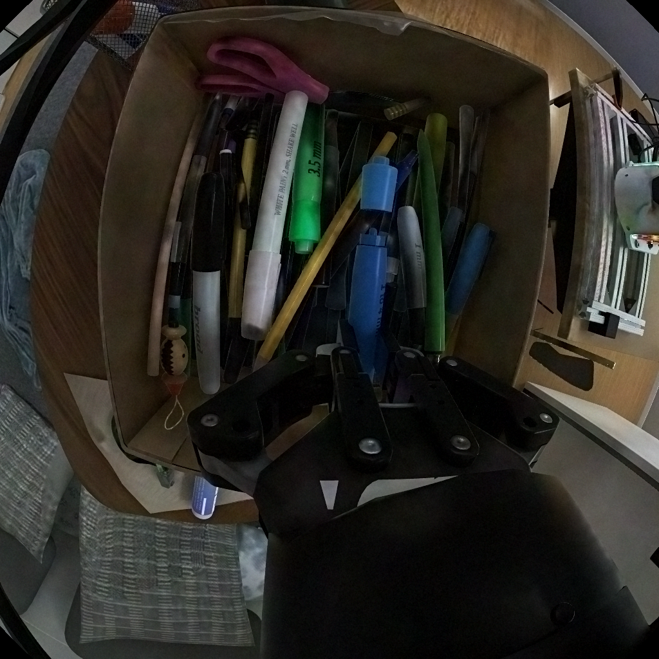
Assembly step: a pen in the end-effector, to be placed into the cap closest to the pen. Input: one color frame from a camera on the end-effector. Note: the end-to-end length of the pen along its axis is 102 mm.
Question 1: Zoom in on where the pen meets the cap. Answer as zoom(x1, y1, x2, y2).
zoom(280, 170, 440, 330)
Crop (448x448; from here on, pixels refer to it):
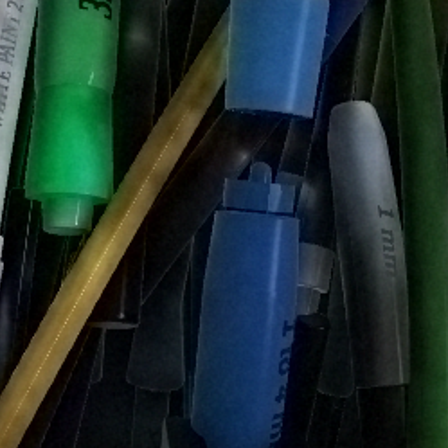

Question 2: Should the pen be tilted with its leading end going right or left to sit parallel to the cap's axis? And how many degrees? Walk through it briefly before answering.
Leading end at x=261, y=162
50 mm back along its center line: x=236, y=424
If it were straight, that would be at x=231, y=422
The difference has a component of 5.6 px right
At about 5.16 px/mm, that's 5.6 / 5.16 = 1.1 mm
Its rear end leans asin(1.1 / 50) = 1° that way, so its leading end points left
Final answer: right, 1°

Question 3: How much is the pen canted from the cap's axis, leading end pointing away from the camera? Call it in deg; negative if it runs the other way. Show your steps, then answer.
Leading end at x=261, y=162
50 mm back along its center line: x=236, y=424
If it were straight, that would be at x=231, y=422
The difference has a component of 1.1 px closer to the camera
At about 1.52 px/mm, that's 1.1 / 1.52 = 0.7 mm
Its rear end leans asin(0.7 / 50) = 1° that way, so its leading end points farther from the camera
Final answer: 1
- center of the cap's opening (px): x=268, y=113
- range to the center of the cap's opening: 15.7 cm
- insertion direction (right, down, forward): [0.09, -0.94, -0.33]
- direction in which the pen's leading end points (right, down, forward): [0.07, -0.95, -0.32]
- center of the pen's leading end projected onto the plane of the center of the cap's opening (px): x=267, y=113
